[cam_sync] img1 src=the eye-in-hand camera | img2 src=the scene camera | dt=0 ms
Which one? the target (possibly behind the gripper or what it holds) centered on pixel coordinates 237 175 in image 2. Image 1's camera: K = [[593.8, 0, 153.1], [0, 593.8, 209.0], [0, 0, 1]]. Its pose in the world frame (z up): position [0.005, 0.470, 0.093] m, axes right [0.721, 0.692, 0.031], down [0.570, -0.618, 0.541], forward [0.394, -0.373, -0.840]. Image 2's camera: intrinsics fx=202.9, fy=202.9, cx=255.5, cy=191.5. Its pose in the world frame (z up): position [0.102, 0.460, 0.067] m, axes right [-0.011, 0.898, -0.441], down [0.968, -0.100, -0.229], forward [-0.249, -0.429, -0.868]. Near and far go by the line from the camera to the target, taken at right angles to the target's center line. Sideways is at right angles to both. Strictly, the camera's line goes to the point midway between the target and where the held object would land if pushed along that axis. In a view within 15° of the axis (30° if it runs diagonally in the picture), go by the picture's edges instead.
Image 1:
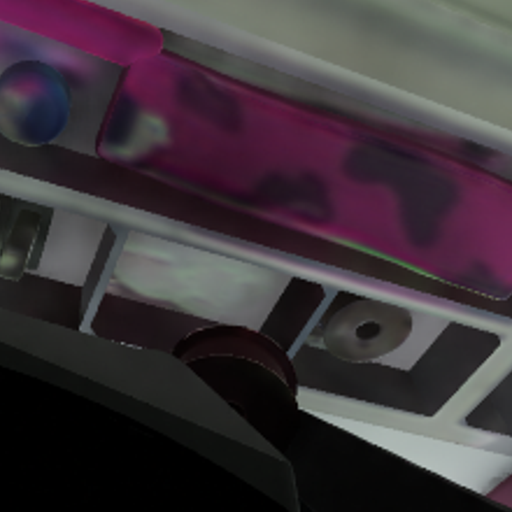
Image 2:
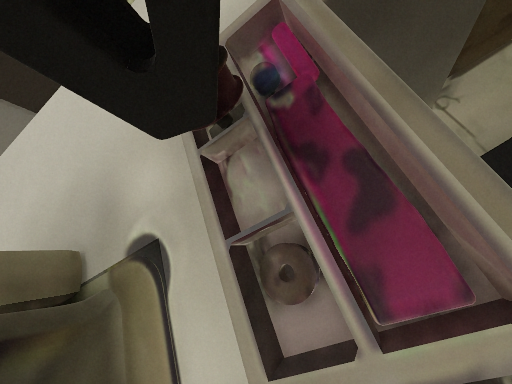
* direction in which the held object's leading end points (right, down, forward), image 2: [0.41, 0.50, 0.76]
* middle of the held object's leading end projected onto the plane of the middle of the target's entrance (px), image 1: (208, 260)
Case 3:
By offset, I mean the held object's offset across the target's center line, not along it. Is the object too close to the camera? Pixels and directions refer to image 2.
Yes.
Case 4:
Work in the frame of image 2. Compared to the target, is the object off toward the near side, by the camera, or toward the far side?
Toward the near side, 0.9 mm.
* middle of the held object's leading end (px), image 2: (209, 102)
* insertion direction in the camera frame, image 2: [0.44, 0.23, 0.87]
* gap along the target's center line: 30.7 mm
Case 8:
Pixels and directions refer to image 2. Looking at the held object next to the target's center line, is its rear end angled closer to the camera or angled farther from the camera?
farther
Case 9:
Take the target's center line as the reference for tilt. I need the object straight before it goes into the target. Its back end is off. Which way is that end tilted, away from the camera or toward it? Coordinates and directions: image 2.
Away from the camera.
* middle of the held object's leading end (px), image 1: (229, 381)
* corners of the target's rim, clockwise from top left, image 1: (130, 229), (332, 286), (269, 378), (86, 334)
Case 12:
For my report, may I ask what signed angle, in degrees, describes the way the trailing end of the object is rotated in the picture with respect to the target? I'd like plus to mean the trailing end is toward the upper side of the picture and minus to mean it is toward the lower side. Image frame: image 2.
+13°
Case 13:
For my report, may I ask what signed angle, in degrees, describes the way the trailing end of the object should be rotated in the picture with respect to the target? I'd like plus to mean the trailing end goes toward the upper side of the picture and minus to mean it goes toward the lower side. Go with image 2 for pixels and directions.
-13°
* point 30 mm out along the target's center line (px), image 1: (225, 433)
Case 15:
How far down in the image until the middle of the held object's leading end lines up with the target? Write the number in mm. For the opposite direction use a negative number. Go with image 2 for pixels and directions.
+13.5
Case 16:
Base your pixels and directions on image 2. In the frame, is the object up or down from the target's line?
It's up from the line in the frame.
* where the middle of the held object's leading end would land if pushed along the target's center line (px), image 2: (258, 149)
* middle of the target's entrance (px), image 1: (206, 311)
